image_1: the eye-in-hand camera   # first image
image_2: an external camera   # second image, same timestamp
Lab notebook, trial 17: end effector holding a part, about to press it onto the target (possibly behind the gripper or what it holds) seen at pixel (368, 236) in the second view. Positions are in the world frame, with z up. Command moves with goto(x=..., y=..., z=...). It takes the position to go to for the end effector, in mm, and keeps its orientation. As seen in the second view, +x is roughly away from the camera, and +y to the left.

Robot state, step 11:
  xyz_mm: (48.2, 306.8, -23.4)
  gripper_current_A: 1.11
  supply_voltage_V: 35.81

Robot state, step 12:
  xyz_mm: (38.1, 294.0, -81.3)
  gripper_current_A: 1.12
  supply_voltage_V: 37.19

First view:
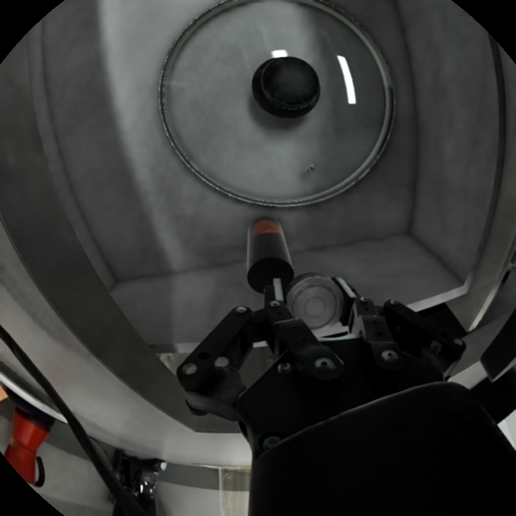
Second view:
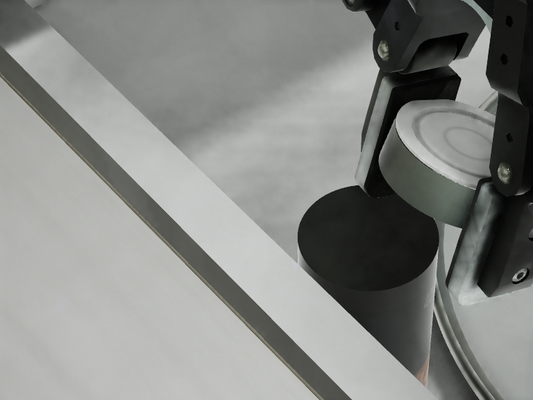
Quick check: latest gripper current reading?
1.12 A

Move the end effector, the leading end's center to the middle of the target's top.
goto(x=56.4, y=313.0, z=-121.2)
